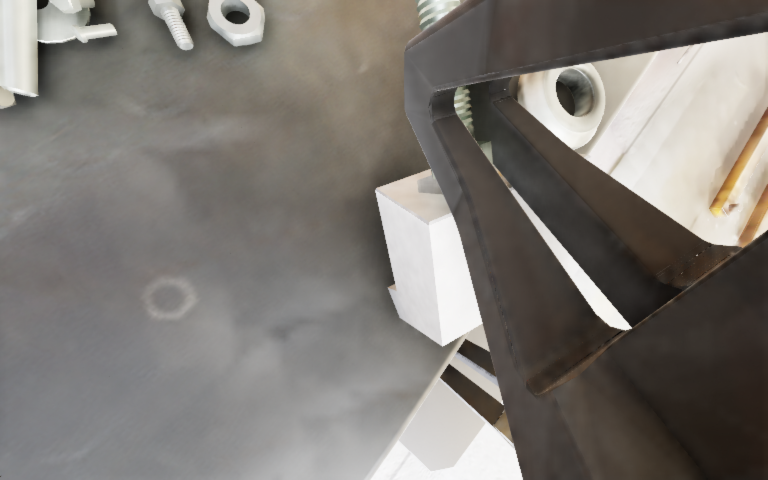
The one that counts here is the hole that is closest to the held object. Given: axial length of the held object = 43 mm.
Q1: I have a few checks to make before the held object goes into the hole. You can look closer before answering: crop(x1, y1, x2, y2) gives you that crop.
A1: crop(340, 0, 630, 290)
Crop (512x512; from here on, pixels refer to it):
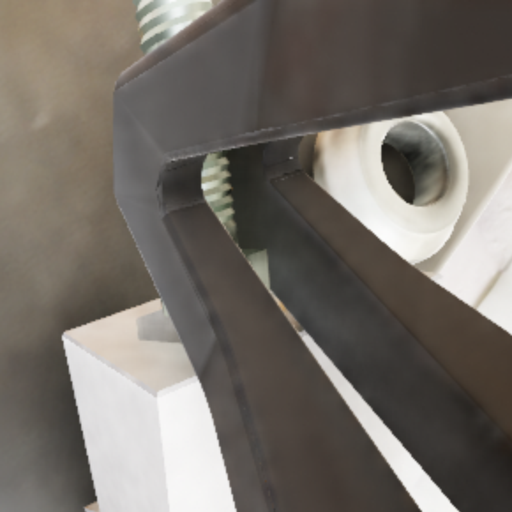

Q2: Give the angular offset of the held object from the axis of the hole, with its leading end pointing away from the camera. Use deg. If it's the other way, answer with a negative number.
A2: -6

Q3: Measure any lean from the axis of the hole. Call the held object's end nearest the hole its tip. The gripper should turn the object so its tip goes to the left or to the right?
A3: So the tip goes to the left.

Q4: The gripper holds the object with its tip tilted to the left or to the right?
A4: The tip is tilted to the right.

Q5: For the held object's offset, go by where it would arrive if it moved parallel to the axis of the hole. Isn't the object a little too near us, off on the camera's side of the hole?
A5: Yes

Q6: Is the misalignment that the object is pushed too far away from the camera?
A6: No

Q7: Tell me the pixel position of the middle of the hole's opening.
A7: [186, 321]

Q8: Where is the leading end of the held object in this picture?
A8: [212, 304]

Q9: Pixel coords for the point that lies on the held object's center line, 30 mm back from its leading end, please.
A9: [178, 49]

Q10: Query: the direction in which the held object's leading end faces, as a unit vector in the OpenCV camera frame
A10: [0.25, 0.88, 0.41]

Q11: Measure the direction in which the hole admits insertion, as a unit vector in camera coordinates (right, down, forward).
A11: [0.18, 0.83, 0.52]

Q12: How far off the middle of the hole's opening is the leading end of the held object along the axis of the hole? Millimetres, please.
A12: 3 mm

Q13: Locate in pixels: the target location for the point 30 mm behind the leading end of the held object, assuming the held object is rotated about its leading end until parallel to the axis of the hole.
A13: [202, 37]

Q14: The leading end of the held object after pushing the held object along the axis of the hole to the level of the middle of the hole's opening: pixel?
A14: [213, 322]

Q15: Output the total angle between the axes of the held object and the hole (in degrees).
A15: 8 degrees
